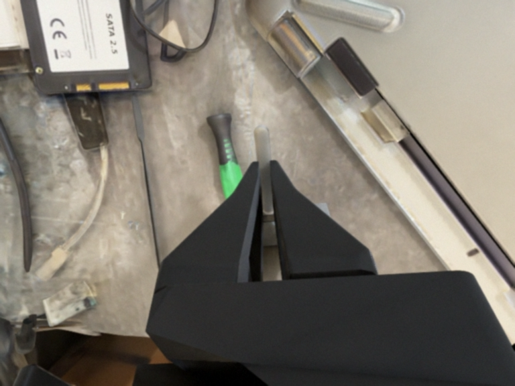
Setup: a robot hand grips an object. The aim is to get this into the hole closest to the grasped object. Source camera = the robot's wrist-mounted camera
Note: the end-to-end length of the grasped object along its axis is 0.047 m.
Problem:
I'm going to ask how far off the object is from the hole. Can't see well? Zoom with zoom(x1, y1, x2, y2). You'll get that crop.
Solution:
zoom(220, 160, 320, 260)
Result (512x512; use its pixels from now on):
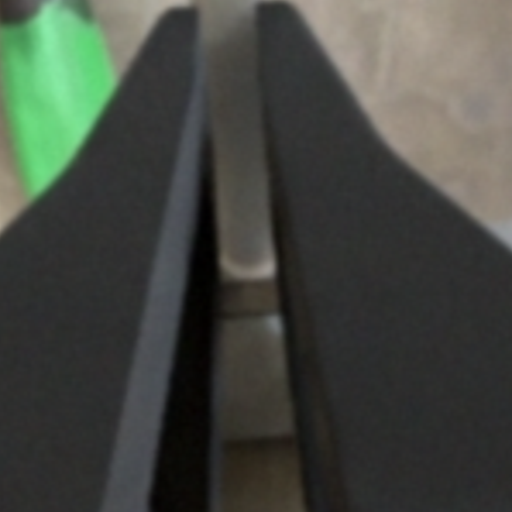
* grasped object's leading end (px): (252, 279)
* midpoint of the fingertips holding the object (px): (233, 60)
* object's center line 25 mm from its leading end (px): (231, 58)
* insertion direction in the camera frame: [0.11, 0.81, 0.57]
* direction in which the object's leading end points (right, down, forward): [0.09, 0.81, 0.58]
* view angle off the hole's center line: 51 degrees

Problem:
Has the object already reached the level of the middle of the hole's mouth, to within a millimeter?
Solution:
yes
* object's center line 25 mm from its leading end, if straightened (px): (226, 56)
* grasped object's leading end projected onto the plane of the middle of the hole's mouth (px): (253, 283)

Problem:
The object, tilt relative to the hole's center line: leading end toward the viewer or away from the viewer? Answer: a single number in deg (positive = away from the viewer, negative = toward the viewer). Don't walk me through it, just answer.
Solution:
1

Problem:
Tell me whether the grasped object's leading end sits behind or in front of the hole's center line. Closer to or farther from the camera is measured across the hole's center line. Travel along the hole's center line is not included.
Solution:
behind

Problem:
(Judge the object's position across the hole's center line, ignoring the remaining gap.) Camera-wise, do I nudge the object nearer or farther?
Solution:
nearer

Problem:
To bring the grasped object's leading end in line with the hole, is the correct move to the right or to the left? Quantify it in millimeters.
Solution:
right, 0.2 mm
